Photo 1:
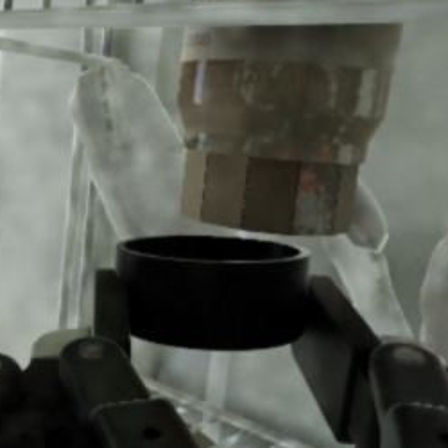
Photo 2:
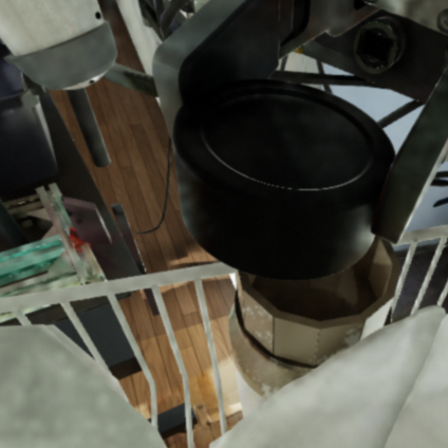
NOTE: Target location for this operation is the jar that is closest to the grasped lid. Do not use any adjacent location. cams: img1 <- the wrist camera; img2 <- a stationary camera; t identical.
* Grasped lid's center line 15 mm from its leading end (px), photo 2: [289, 151]
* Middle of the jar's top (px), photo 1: [261, 220]
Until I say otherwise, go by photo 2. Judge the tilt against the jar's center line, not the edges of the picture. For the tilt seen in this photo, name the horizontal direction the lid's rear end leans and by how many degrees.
Right, 5°
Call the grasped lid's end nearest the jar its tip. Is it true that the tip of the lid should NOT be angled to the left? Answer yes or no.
yes
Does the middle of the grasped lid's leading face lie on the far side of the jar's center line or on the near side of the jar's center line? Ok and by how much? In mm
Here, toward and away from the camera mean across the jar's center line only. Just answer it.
Far side, 8.5 mm
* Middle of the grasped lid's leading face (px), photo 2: [281, 209]
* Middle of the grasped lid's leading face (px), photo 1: [210, 247]
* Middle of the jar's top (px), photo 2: [319, 259]
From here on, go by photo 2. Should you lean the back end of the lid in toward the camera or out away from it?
toward
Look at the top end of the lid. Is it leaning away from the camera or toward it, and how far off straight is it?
Away from the camera, 2 degrees
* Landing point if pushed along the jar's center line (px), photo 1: [213, 218]
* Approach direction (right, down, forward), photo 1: [0.08, -0.98, -0.19]
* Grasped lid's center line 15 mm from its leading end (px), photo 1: [208, 309]
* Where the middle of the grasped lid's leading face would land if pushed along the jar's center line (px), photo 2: [281, 230]
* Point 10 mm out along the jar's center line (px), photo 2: [323, 228]
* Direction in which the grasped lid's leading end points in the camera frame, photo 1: [0.01, -0.99, -0.12]
